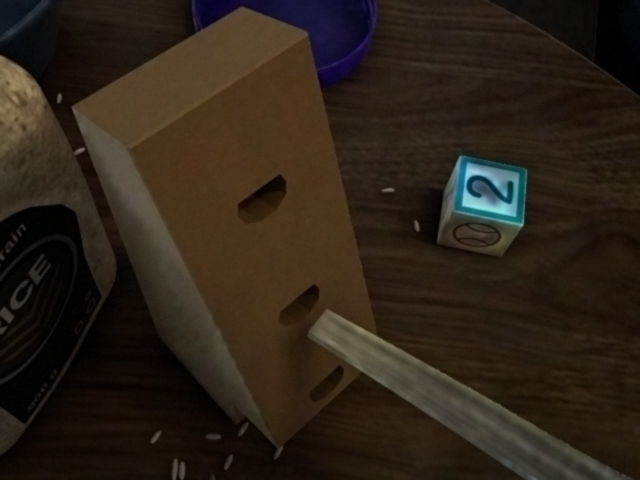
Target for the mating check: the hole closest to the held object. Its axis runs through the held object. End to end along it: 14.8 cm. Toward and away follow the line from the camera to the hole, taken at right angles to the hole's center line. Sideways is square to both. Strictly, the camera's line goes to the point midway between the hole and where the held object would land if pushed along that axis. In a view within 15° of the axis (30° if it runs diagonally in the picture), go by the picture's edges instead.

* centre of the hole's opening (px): (300, 307)

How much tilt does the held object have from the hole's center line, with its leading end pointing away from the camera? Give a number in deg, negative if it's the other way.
-14.1

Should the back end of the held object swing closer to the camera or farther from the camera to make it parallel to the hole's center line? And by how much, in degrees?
closer, 14.1°
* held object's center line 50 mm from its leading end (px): (481, 420)
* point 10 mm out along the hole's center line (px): (323, 325)
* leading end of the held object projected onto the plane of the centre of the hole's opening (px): (299, 309)
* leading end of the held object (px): (317, 323)
